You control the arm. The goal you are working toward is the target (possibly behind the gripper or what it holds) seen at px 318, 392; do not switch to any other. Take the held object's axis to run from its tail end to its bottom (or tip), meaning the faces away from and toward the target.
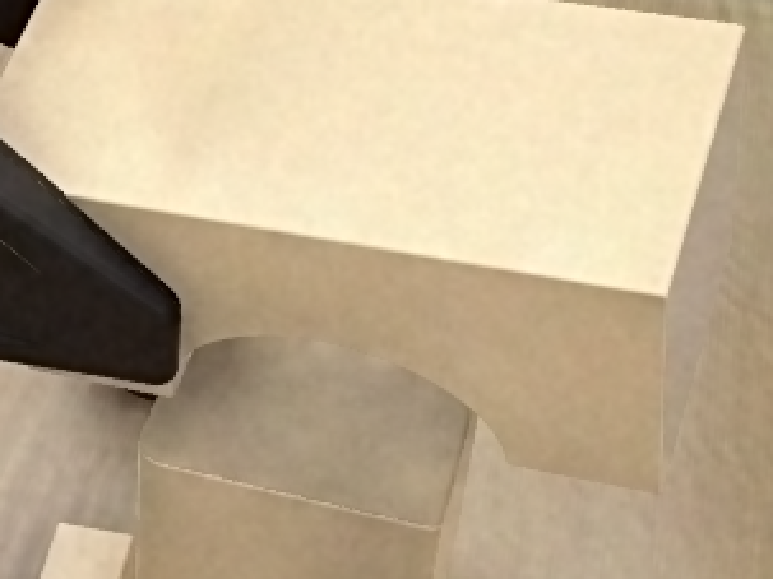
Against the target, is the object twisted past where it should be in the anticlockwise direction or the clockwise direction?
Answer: clockwise
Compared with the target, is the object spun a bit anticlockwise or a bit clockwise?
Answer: clockwise
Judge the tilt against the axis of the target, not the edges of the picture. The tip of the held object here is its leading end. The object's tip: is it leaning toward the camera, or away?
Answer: away
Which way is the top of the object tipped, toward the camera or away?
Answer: toward
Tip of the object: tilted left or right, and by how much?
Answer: Right by 10°
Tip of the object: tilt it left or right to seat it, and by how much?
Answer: Left by 10°
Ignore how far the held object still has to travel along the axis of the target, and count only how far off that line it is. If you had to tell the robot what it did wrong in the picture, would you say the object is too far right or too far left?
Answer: I'd say it's too far right.
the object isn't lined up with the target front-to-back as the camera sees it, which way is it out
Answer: back, away from the camera
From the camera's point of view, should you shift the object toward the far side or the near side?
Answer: The near side
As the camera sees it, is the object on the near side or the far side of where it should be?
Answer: the far side
